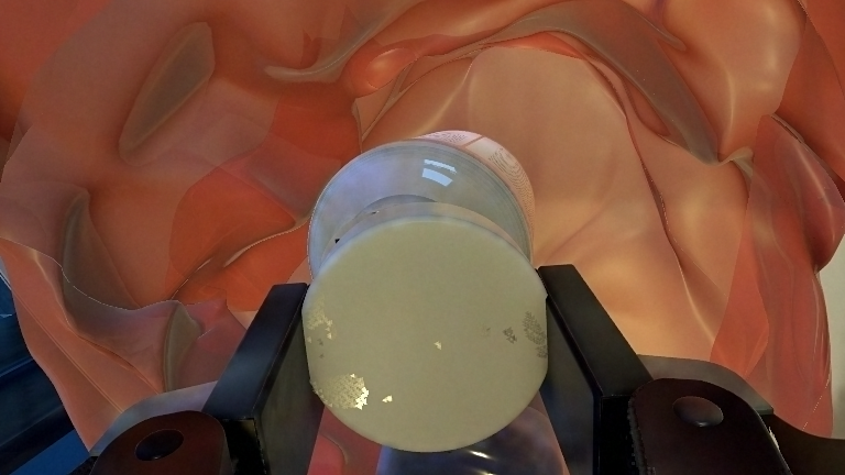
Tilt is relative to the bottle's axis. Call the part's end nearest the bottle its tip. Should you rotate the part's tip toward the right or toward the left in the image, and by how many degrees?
Toward the right, 12.0°
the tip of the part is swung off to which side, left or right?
left
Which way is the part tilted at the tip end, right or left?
Left
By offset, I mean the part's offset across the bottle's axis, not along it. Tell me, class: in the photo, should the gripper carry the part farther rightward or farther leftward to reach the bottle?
It should carry it farther leftward.
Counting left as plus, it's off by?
-10.4 mm
